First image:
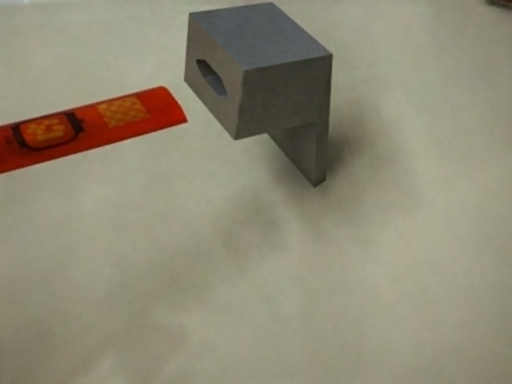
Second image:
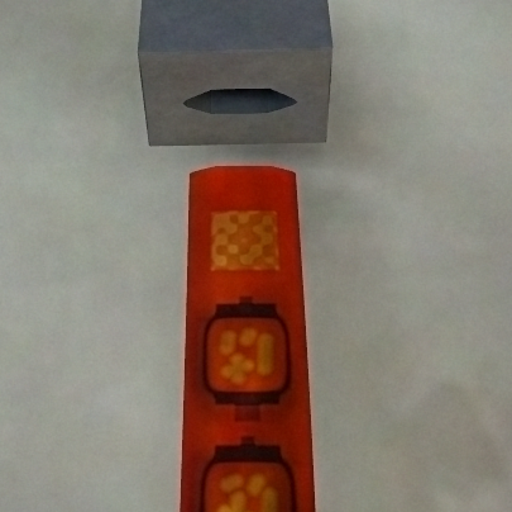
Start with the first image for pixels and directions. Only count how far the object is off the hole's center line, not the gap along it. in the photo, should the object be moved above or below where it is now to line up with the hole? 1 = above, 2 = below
1
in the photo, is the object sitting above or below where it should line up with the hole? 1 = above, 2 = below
2
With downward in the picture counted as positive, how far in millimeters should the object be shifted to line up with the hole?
-5.8 mm
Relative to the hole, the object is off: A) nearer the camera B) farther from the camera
B
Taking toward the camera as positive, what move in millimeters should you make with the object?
4.0 mm
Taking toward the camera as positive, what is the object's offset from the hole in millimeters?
-4.0 mm
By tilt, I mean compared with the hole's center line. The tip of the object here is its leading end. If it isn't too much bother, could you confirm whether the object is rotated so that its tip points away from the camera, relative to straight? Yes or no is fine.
No
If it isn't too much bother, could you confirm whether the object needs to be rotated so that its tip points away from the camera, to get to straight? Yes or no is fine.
Yes
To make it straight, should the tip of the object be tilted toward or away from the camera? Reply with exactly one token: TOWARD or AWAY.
AWAY
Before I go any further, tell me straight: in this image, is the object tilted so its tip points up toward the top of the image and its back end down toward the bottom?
Yes
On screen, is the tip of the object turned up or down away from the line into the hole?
up
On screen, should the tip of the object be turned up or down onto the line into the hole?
down
